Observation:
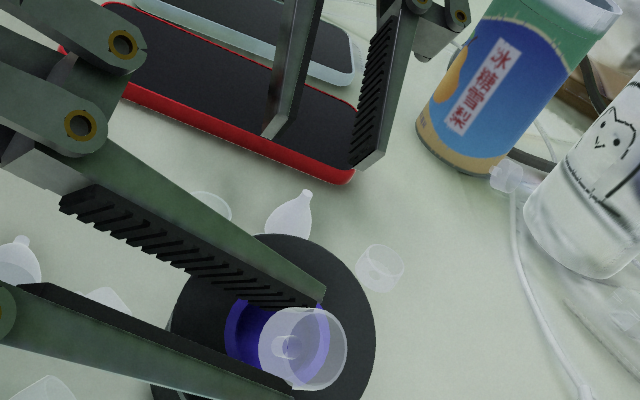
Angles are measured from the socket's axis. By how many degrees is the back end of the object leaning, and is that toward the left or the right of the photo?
19°, toward the right.

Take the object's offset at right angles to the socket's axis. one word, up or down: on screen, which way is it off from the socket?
down

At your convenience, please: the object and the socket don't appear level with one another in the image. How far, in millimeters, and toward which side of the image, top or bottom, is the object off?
Toward the bottom, 4.0 mm

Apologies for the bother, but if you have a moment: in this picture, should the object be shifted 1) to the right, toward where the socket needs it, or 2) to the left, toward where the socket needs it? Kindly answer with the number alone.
1

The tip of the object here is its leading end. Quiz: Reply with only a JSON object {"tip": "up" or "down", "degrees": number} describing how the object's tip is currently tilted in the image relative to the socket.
{"tip": "up", "degrees": 6}

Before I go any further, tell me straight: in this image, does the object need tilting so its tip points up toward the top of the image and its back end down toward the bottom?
No
